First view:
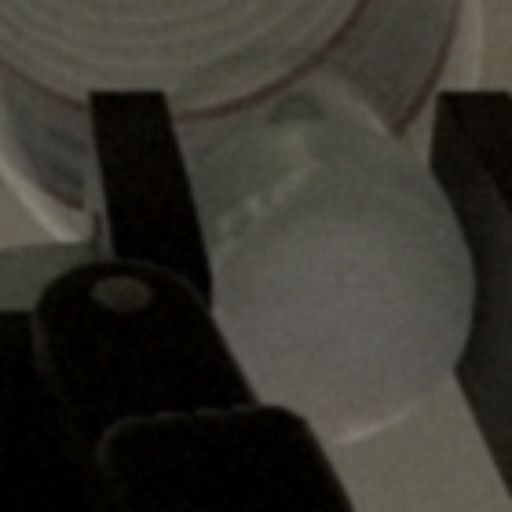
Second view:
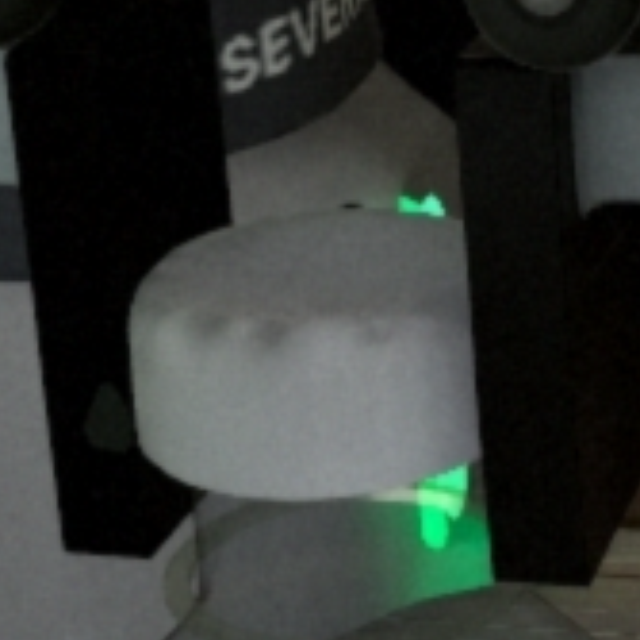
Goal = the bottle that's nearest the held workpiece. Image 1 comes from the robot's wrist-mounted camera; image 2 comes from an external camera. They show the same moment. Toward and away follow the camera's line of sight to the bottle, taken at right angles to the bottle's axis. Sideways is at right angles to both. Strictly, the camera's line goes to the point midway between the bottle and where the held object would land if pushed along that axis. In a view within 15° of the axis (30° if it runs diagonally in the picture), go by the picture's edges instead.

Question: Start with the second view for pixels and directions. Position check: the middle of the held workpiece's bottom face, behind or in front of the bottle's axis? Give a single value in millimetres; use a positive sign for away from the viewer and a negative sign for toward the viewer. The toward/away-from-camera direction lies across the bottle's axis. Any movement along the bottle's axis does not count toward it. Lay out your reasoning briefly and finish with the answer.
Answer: The second view: leading end at (334, 416), bottle at (339, 435)
The first view: leading end at (301, 259), bottle at (293, 230)
Let g be the gap along the axis, d the offset away from the second view's camera, and s the offset to the right in the second view
s ≈ -0.2 mm
In the second view it looks 1.4 mm out along the axis: 0.91 g + 0.41 d = 1.4
In the first view it looks 2.8 mm out along the axis: 0.5 g - 0.87 d + 0.02 s = 2.8
Solving: g = 2.4 mm, d = -1.9 mm
Final answer: -1.9
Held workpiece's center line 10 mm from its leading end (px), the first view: (320, 314)
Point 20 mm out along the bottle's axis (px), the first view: (334, 343)
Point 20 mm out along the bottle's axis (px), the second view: (316, 175)
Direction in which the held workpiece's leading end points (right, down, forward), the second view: [0.07, 0.96, 0.26]
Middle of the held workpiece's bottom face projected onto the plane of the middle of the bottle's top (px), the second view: (337, 446)
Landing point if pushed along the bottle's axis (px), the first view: (296, 247)
